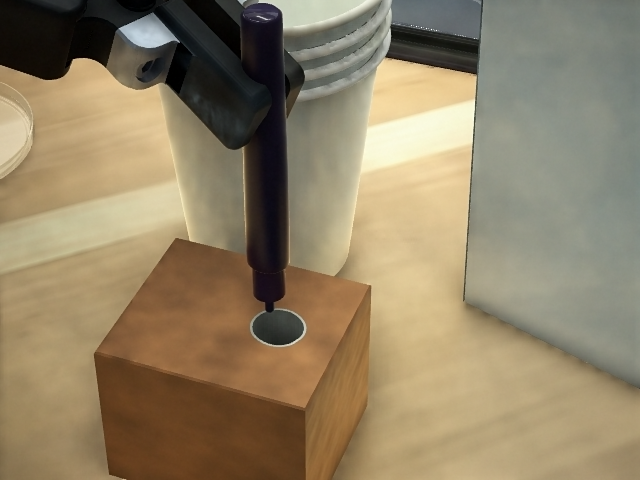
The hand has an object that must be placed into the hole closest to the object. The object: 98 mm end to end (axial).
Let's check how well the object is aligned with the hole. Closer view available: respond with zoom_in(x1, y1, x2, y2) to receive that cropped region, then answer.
zoom_in(150, 200, 360, 410)
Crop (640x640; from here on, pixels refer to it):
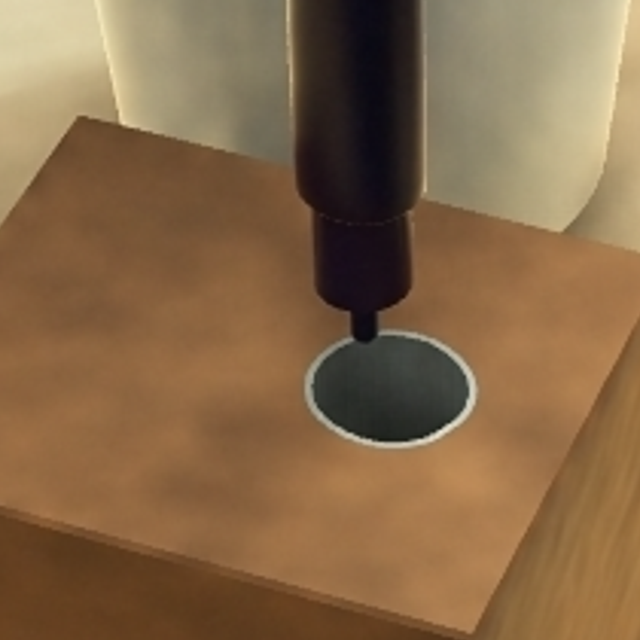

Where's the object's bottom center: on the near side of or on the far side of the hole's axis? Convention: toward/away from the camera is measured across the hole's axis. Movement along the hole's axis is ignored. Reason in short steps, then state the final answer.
Bottom at [365, 340], hole at [390, 388]
Gap along the axis ≈ 1.3 mm
Pushed straight in, it lands at [365, 351]
Its miss has a component of 37.5 px to the far side
Scale that way ≈ 7.24 px/mm
Offset = 37.5 / 7.24 = 5.2 mm
So: far side

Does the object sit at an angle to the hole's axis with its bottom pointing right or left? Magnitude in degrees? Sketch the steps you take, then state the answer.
Bottom at [365, 340]
30 mm back along its center line: [356, 88]
If it were straight, that would be at [359, 91]
The difference has a component of 2.9 px left
At about 11.2 px/mm, that's 2.9 / 11.2 = 0.3 mm
Its top leans asin(0.3 / 30) = 1° that way, so its bottom points right
So: right, 1°
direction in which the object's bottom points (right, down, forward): [0.01, 0.78, 0.62]
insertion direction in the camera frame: [0.00, 0.77, 0.63]
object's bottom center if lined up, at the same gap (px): [390, 377]
